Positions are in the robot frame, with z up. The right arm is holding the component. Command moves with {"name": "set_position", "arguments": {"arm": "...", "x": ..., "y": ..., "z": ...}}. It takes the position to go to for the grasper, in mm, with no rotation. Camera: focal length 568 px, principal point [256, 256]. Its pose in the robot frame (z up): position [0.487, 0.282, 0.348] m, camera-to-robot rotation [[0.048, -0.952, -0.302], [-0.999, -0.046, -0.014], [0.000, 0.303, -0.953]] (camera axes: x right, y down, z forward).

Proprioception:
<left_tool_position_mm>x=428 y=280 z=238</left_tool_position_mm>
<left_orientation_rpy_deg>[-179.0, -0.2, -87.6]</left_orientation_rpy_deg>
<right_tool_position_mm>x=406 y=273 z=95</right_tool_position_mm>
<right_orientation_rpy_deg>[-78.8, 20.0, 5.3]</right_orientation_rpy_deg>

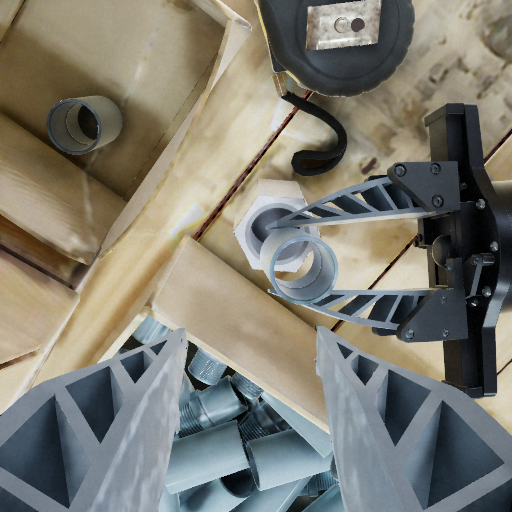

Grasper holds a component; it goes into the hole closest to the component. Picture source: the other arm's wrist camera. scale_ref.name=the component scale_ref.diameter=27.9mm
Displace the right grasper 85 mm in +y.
{"name": "set_position", "arguments": {"arm": "right", "x": 406, "y": 358, "z": 95}}
